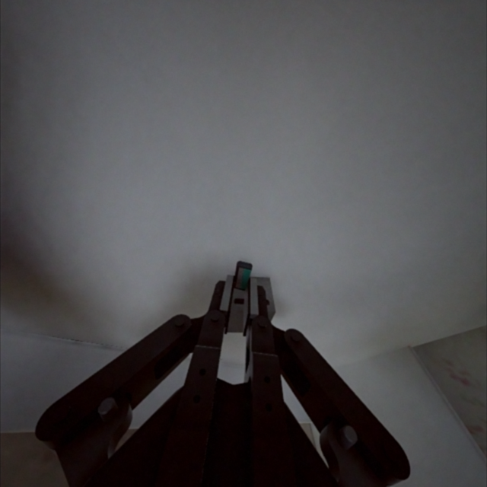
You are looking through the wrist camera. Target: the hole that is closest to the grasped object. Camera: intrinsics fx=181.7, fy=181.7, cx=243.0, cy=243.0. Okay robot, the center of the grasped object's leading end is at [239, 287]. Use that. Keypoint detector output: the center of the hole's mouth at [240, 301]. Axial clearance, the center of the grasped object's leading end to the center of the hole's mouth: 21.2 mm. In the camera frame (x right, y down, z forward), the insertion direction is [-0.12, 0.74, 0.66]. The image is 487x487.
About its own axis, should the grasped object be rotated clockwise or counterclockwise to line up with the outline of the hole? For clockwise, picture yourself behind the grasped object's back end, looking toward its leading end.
counterclockwise

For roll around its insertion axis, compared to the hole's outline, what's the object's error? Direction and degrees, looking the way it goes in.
Clockwise 13°

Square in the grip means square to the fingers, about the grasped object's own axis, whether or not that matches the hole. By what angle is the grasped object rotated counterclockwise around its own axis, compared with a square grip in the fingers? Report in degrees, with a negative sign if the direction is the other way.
-7

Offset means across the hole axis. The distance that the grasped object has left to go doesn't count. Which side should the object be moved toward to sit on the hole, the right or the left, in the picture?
right

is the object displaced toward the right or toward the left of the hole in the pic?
toward the left

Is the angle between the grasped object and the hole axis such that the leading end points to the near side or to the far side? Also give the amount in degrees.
11° to the far side

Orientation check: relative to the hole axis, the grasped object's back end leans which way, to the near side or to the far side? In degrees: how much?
11° to the near side
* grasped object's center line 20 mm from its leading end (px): [242, 276]
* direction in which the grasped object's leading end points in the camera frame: [-0.11, 0.60, 0.79]
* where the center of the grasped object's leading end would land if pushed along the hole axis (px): [237, 300]
